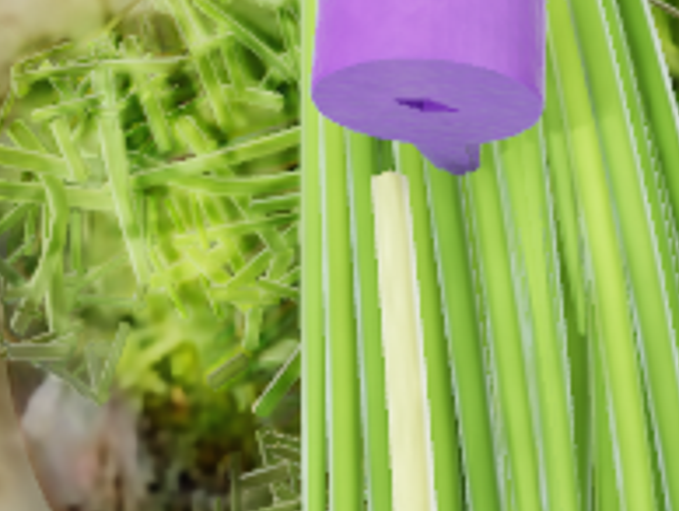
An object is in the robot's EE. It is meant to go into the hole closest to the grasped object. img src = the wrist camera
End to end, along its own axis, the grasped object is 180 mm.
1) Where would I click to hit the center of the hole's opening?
[426, 105]
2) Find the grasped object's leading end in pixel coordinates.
[388, 170]
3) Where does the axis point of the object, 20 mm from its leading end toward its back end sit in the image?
[397, 340]
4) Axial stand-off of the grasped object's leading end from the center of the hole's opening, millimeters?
5.1 mm
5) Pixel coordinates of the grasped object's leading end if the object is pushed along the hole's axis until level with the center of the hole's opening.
[391, 129]
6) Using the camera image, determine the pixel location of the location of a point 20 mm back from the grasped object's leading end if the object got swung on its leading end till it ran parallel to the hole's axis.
[376, 343]
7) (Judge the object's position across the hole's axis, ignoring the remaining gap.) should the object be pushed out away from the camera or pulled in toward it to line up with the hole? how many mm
pulled in toward the camera, 7.9 mm
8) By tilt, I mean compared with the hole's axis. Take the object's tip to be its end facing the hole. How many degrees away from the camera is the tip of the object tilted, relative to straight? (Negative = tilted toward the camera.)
5°
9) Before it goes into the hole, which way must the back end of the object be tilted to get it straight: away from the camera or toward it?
The back end must be tilted 5° away from the camera.
